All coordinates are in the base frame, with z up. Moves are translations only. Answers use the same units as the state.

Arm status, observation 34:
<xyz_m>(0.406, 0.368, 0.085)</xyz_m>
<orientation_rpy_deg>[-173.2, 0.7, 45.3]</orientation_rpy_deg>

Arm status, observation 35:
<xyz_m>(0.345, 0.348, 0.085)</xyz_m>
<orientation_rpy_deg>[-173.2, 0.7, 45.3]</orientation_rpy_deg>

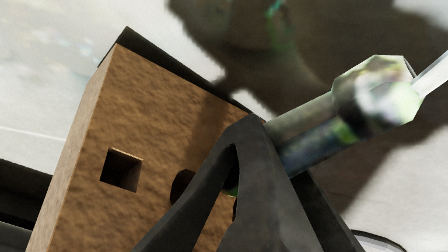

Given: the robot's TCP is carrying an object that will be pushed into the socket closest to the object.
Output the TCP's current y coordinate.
0.348 m
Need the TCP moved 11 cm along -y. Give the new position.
(0.345, 0.238, 0.085)
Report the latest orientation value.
[-173.2, 0.7, 45.3]
